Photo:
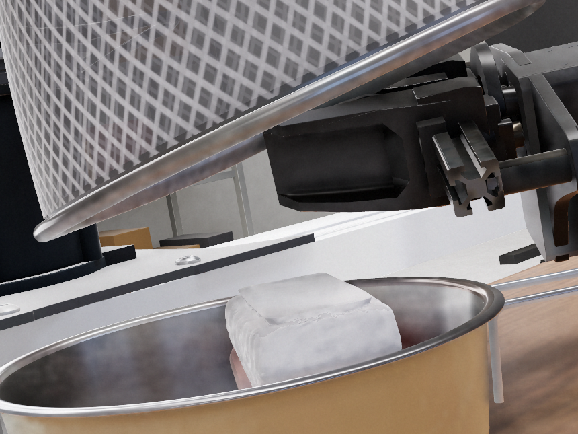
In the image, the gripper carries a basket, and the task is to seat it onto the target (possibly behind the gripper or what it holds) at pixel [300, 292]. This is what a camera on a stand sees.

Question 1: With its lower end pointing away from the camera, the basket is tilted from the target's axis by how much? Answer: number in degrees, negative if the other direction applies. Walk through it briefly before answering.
If it were straight, the basket would be seen about 89° from end-on
It's seen about 92° from end-on
Its top leans 92 - 89 = 3° further from the camera, so its lower end points nearer to the camera
Answer: -3
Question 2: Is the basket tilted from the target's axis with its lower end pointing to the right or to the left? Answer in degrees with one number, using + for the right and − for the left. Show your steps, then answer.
Lower end at (291, 131)
20 mm back along its center line: (249, 41)
If it were straight, that would be at (274, 32)
The difference has a component of 26.7 px to the left
At about 4.96 px/mm, that's 26.7 / 4.96 = 5.4 mm
Its top leans asin(5.4 / 20) = 16° that way, so its lower end points to the right
Answer: +16
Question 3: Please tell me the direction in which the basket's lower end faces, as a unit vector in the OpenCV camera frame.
[0.43, 0.90, 0.07]
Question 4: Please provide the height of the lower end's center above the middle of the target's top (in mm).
32.2 mm
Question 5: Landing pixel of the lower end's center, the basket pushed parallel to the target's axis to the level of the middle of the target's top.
(318, 285)
